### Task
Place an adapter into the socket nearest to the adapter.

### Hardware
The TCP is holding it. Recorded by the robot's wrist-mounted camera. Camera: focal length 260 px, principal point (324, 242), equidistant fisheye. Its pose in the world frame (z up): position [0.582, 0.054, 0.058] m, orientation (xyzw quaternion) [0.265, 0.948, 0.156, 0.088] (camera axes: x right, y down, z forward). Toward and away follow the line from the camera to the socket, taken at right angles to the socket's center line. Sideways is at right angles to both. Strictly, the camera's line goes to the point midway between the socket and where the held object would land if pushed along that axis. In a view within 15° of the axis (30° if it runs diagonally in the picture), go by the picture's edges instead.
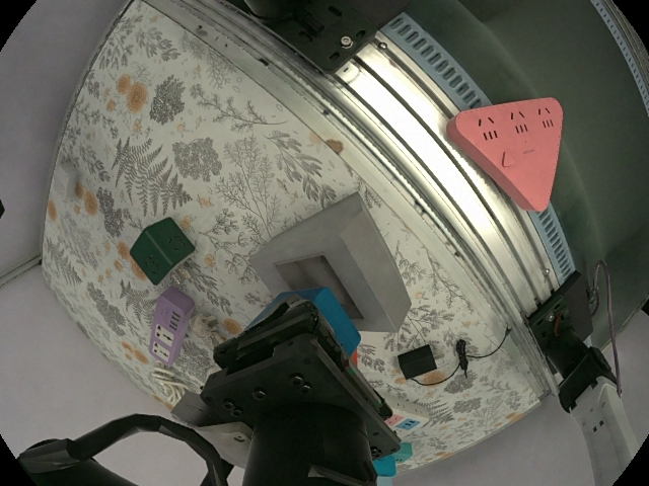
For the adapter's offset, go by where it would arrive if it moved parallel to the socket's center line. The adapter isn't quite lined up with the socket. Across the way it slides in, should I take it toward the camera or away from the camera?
toward
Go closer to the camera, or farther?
Closer.
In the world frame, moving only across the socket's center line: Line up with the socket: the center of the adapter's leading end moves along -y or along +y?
-y
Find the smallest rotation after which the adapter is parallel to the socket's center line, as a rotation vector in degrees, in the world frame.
[-1, 1, 1]
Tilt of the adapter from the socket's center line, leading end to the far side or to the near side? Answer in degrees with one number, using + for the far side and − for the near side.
1
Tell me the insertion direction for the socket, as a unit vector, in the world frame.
[-0.55, 0.00, -0.84]
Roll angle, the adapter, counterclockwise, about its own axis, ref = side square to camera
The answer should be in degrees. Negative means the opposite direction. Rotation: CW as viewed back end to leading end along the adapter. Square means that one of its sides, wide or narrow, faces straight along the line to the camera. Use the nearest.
-31
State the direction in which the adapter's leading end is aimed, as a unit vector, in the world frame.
[-0.53, 0.02, -0.85]
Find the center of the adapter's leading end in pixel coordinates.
(321, 313)
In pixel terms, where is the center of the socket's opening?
(317, 291)
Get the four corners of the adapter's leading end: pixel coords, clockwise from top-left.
(284, 290), (328, 285), (362, 336), (316, 334)
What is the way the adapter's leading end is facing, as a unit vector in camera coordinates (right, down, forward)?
[0.53, -0.53, 0.67]
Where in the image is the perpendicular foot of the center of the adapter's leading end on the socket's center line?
(313, 296)
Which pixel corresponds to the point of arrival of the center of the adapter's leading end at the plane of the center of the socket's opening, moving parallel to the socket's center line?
(325, 308)
